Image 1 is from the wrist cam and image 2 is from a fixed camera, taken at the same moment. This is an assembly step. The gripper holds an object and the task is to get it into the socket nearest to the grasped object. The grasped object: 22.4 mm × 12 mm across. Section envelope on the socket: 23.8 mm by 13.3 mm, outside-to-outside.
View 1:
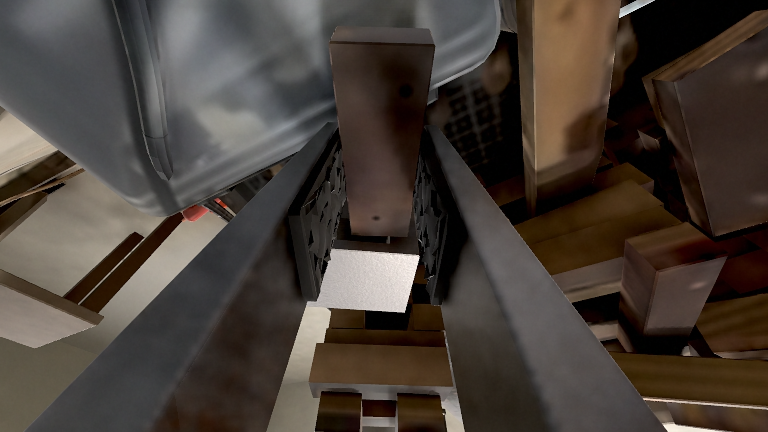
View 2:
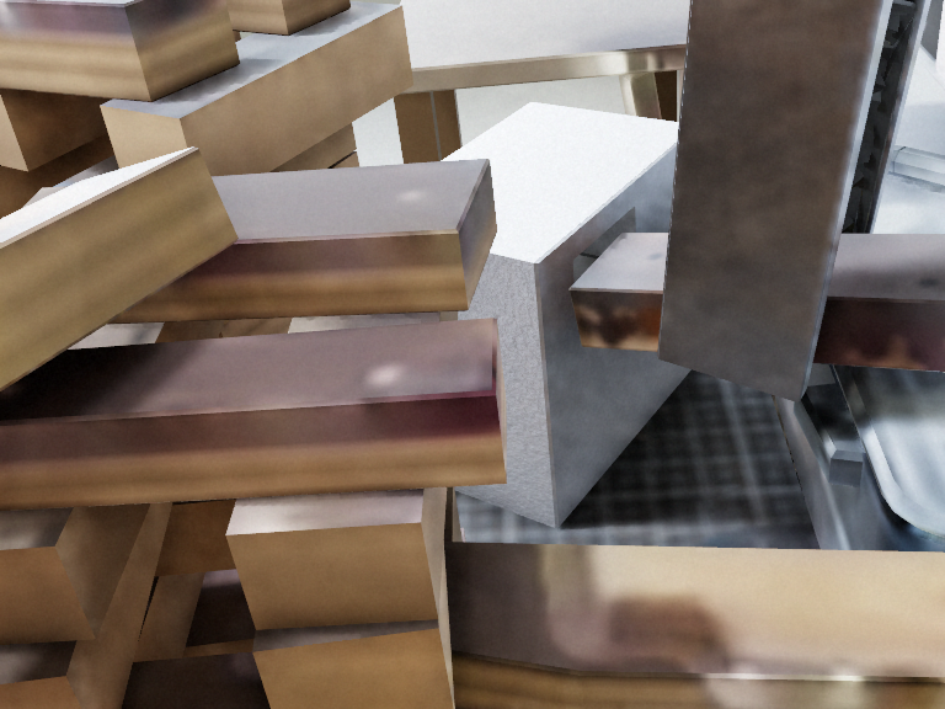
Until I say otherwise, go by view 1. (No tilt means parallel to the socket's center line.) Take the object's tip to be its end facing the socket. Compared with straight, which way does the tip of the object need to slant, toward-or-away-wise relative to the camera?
Toward the camera

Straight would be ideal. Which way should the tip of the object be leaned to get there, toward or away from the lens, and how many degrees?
Toward the lens, 9°

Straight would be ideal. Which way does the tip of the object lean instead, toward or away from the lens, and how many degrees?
Away from the lens, 9°

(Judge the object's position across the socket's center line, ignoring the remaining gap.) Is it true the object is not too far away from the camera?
No

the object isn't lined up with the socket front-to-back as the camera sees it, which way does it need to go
forward, toward the camera

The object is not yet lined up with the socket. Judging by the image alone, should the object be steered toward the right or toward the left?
Toward the left

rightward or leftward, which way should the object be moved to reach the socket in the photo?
leftward

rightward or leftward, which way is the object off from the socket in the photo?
rightward

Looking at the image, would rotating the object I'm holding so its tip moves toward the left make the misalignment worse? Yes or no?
No

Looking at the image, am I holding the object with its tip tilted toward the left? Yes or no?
No
